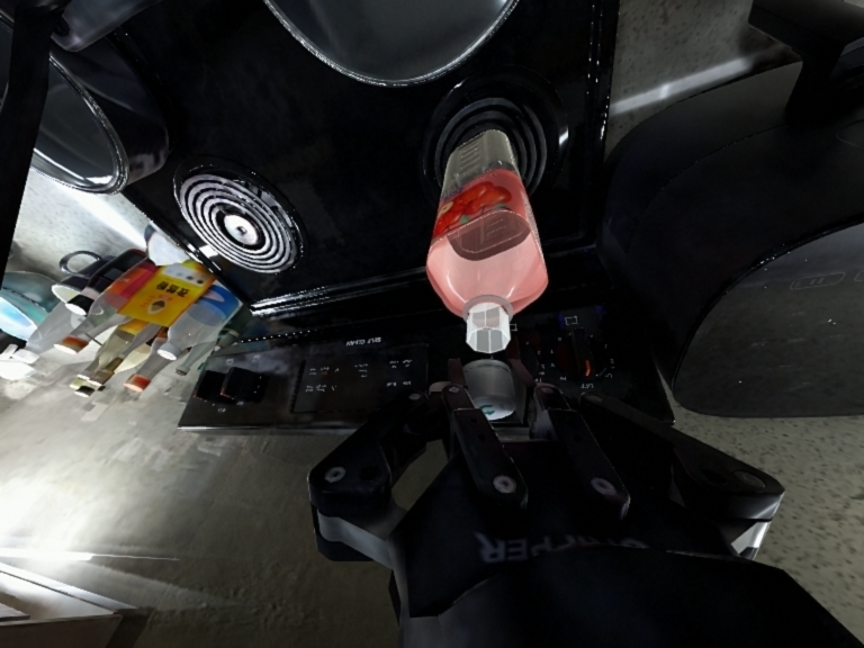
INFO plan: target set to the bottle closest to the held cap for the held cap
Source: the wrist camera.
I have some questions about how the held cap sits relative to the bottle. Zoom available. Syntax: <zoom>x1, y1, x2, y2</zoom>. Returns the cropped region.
<zoom>410, 280, 540, 410</zoom>
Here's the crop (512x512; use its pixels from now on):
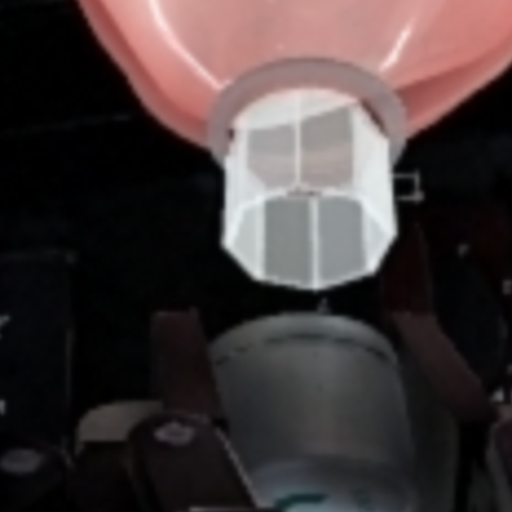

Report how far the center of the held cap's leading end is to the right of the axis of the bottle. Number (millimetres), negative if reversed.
-2.3

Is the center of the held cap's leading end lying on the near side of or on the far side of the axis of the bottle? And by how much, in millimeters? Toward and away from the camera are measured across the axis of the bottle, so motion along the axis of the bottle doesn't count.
14.7 mm to the far side

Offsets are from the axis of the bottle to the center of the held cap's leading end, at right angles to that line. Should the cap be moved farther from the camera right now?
No

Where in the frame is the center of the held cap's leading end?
(293, 370)

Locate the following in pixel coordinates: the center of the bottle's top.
(306, 240)

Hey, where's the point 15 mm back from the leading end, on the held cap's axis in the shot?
(307, 458)

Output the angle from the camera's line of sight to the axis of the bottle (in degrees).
51.5

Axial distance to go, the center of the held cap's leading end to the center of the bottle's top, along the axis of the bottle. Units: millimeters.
14.0 mm

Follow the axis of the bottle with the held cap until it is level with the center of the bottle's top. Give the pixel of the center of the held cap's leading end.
(292, 296)

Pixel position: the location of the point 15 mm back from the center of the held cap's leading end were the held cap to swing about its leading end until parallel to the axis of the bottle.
(295, 459)
